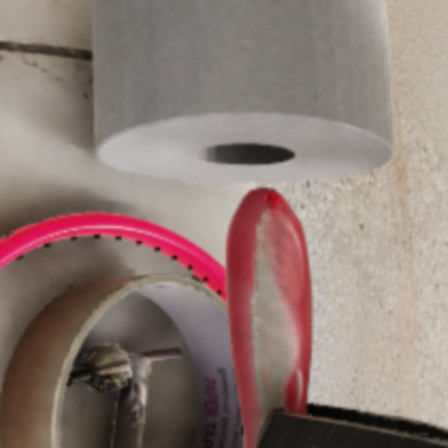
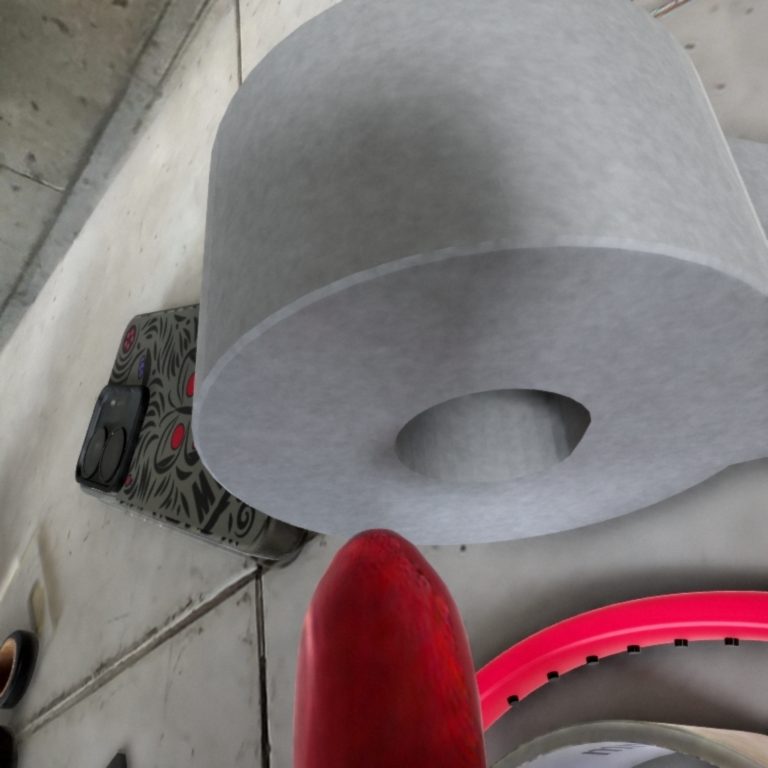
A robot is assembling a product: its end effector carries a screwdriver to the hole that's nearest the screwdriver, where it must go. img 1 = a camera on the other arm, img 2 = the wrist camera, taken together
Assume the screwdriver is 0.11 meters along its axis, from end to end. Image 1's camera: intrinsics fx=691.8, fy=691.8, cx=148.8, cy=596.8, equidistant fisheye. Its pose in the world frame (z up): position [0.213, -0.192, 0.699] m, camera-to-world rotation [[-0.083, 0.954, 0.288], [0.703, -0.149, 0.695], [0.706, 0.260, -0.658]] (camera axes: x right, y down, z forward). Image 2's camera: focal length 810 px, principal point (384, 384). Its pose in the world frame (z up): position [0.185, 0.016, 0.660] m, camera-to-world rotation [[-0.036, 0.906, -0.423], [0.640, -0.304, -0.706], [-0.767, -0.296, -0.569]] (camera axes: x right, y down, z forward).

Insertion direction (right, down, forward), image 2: [-0.06, -0.85, 0.53]
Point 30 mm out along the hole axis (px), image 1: (247, 264)
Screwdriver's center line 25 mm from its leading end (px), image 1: (268, 289)
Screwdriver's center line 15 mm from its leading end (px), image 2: (384, 661)

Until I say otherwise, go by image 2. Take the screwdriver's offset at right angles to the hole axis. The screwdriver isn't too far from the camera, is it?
No, it isn't.

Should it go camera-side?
No.
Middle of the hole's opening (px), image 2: (493, 440)
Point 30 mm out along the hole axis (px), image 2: (529, 678)

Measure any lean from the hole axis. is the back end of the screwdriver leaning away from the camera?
no

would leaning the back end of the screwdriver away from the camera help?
yes
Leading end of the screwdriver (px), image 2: (375, 536)
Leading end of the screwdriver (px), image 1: (262, 188)

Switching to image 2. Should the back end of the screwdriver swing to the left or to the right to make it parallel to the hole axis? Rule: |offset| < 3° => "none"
none
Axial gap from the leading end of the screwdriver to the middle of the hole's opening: 12.3 mm
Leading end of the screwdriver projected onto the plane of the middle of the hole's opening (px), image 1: (261, 140)
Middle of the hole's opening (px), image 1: (245, 155)
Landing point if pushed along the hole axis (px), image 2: (370, 446)
